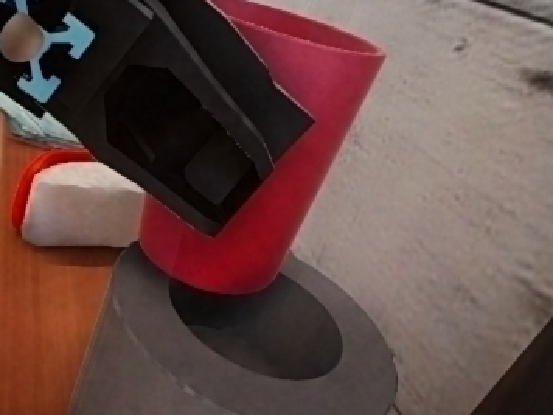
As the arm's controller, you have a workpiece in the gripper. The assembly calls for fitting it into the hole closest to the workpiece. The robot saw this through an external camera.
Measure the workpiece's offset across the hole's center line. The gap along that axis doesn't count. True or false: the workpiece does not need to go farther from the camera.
True
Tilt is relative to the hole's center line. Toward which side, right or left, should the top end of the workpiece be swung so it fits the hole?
right
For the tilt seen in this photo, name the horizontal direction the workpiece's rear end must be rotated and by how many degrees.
Right, 3.1°
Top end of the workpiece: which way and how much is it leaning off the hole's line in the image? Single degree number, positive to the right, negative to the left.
-3.1°
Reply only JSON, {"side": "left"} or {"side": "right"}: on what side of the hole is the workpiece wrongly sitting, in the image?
{"side": "left"}
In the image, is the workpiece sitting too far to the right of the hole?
No
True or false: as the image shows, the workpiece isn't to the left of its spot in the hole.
False
